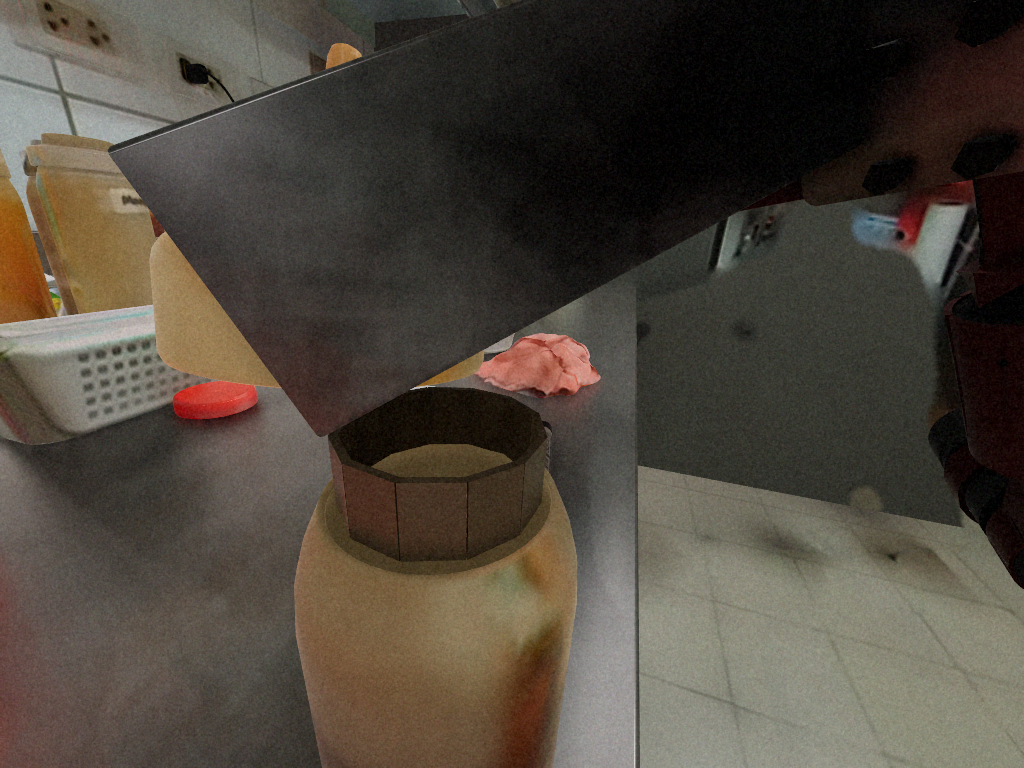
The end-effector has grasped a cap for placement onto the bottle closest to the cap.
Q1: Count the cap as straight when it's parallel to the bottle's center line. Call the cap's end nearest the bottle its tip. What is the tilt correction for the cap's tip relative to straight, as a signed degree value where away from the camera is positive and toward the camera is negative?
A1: +7°
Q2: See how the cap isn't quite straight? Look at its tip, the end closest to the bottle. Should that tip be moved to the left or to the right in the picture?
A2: Right
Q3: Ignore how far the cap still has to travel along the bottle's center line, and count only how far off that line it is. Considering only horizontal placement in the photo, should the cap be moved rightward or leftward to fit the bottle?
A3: It should be moved rightward.
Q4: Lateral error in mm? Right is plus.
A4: -14.9 mm
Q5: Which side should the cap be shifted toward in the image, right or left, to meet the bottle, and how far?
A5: Right, 14.9 mm
